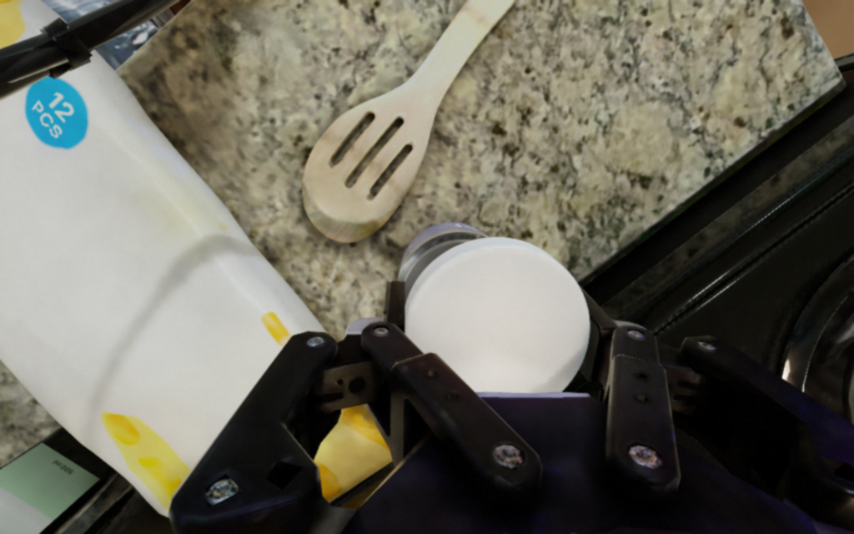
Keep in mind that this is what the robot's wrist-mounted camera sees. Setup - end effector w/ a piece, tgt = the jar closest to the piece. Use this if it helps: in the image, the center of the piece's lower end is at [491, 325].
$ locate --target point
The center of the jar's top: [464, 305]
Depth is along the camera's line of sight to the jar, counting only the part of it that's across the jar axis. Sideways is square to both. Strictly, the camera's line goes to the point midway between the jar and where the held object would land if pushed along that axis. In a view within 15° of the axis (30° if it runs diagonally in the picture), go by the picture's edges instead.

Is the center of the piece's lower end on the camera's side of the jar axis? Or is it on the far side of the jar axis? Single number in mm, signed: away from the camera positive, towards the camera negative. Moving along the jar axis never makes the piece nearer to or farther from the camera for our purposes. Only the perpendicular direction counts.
0

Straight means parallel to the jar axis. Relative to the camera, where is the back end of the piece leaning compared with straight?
Away from the camera

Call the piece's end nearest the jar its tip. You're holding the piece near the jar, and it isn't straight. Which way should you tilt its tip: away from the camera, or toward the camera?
away
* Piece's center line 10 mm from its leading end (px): [497, 337]
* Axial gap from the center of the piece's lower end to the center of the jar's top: 37 mm
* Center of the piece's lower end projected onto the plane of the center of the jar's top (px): [475, 299]
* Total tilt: 5°
